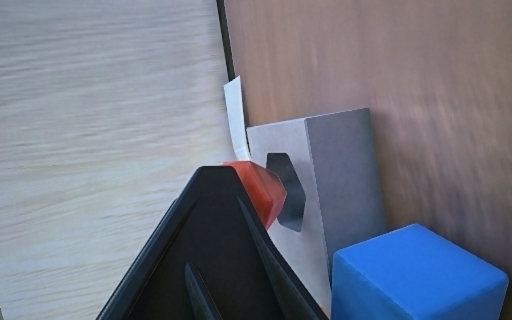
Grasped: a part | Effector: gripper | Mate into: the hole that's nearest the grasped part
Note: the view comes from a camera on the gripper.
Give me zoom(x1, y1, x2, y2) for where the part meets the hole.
zoom(180, 100, 360, 280)
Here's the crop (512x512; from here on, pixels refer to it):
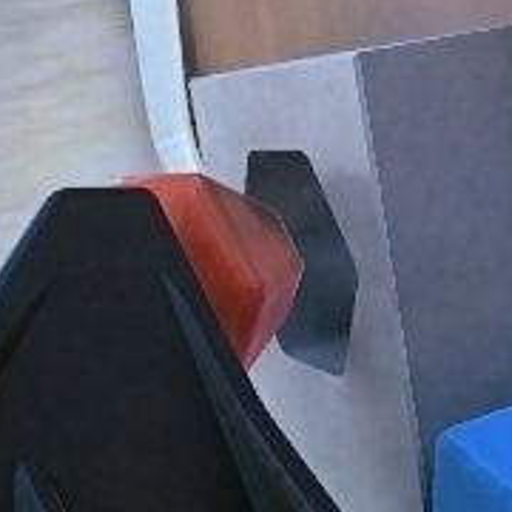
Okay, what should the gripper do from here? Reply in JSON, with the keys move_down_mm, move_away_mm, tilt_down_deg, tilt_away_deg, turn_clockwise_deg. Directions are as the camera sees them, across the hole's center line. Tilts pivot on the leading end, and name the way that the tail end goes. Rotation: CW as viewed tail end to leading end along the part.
{"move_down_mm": 0.6, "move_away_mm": -0.2, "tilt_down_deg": 0, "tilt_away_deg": 21, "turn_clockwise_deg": 0}
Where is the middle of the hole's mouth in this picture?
[293, 259]
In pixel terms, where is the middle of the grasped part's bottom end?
[259, 262]
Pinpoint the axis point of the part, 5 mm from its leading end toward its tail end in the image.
[230, 269]
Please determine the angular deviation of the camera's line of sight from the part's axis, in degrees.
46
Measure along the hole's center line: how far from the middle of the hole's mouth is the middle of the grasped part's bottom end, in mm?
5 mm
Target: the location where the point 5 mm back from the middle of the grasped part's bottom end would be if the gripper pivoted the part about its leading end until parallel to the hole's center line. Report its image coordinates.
[223, 271]
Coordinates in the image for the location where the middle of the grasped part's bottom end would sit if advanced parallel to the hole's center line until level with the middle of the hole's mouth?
[291, 254]
